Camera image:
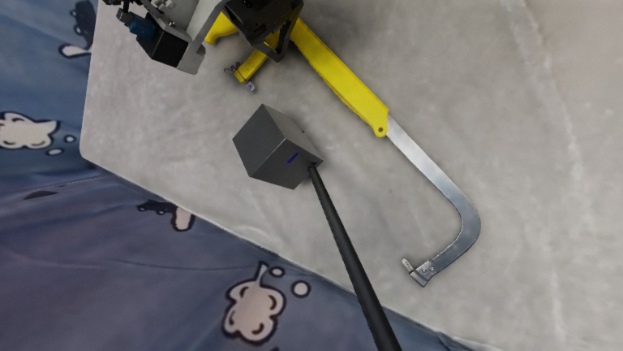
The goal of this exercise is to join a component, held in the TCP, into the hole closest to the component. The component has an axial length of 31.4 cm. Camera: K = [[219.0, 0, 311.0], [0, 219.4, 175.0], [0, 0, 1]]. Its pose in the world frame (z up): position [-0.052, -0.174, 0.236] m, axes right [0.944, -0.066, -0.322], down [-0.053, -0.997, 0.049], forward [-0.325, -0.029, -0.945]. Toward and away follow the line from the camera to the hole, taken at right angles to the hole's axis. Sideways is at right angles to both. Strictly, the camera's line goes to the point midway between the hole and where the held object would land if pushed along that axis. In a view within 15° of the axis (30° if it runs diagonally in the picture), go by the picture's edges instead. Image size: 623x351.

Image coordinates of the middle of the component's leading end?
(309, 163)

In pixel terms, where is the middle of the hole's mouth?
(311, 167)

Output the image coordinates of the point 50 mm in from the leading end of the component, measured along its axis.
(320, 189)

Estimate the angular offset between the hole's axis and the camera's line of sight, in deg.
57°

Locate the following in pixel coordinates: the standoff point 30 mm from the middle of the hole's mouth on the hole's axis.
(325, 186)

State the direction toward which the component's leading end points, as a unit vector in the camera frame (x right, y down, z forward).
[-0.20, -0.49, 0.85]

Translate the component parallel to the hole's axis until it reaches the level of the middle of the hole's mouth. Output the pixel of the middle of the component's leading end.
(309, 163)

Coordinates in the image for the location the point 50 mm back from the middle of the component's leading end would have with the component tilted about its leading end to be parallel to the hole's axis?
(333, 199)

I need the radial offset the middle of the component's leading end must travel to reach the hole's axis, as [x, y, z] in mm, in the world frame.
[0.0, -4.2, -8.1]

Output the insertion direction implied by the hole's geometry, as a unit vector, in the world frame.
[-0.58, 0.72, -0.38]

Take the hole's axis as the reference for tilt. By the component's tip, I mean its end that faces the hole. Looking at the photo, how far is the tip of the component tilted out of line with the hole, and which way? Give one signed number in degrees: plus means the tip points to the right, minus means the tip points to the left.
5°

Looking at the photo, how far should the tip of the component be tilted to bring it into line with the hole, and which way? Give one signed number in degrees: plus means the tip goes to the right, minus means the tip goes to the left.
-5°

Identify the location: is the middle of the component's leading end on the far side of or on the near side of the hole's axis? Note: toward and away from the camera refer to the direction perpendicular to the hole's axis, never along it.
near side

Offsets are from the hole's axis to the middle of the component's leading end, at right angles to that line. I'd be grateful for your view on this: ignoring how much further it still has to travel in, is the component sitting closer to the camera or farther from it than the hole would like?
closer

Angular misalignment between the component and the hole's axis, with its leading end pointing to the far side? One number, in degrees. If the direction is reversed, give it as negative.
27

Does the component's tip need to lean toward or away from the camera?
It needs to lean toward the camera.
